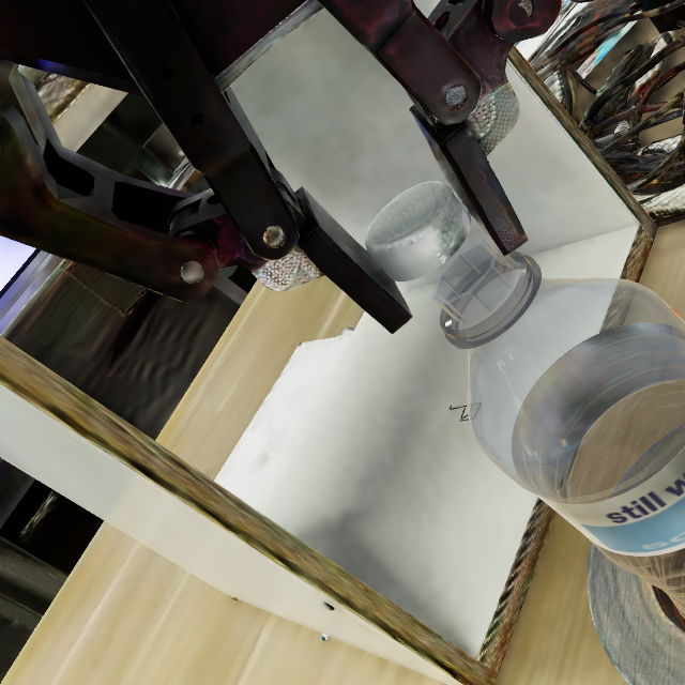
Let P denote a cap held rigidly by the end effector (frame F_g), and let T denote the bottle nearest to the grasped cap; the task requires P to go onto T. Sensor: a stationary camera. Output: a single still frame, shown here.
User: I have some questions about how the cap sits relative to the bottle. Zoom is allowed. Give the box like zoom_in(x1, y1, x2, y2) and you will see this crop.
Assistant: zoom_in(370, 170, 540, 340)
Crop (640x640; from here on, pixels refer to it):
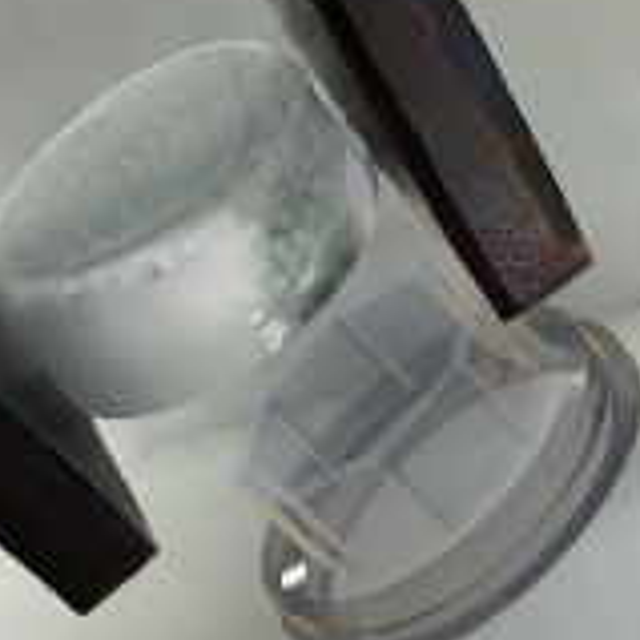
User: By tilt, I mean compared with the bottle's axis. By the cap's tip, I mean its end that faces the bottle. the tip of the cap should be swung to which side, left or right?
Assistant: right
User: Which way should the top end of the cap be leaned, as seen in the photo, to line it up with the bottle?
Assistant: Left
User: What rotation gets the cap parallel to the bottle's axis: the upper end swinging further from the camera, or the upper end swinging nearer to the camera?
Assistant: further
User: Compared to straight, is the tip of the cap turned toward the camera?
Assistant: No
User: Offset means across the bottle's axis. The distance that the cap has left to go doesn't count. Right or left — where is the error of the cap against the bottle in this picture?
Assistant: Left
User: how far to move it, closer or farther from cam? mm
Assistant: closer, 9.2 mm
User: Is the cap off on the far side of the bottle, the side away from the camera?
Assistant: Yes
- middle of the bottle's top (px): (355, 380)
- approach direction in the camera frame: [0.70, 0.60, 0.39]
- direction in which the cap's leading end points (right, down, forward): [0.61, 0.64, 0.47]
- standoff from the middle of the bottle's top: 8.3 mm
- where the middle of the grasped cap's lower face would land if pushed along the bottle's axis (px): (293, 360)
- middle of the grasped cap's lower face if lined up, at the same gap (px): (274, 298)
